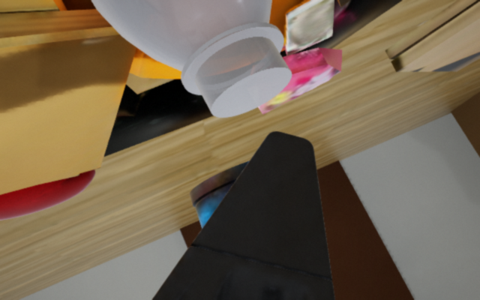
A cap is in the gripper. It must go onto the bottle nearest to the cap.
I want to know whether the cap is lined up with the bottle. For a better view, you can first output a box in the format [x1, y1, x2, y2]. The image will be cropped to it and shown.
[60, 0, 310, 250]
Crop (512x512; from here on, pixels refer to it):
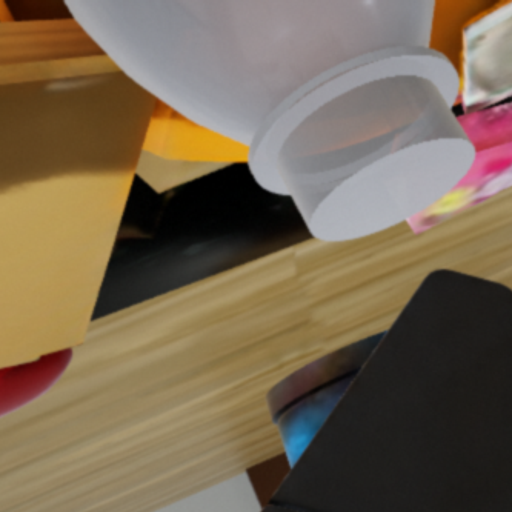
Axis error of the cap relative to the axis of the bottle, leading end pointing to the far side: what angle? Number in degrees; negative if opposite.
1
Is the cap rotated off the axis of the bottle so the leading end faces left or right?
Right
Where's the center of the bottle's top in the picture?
[393, 193]
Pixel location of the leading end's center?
[378, 361]
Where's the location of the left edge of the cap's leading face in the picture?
[268, 404]
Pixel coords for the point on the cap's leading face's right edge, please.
[491, 318]
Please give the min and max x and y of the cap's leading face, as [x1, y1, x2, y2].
[265, 310, 490, 406]
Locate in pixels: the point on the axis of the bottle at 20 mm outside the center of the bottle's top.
[455, 316]
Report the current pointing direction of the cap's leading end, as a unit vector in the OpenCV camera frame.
[-0.33, -0.90, 0.27]
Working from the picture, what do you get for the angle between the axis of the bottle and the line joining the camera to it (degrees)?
69°
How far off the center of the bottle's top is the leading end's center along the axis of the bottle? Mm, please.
21.2 mm
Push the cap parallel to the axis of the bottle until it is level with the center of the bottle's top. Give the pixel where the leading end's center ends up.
[315, 227]
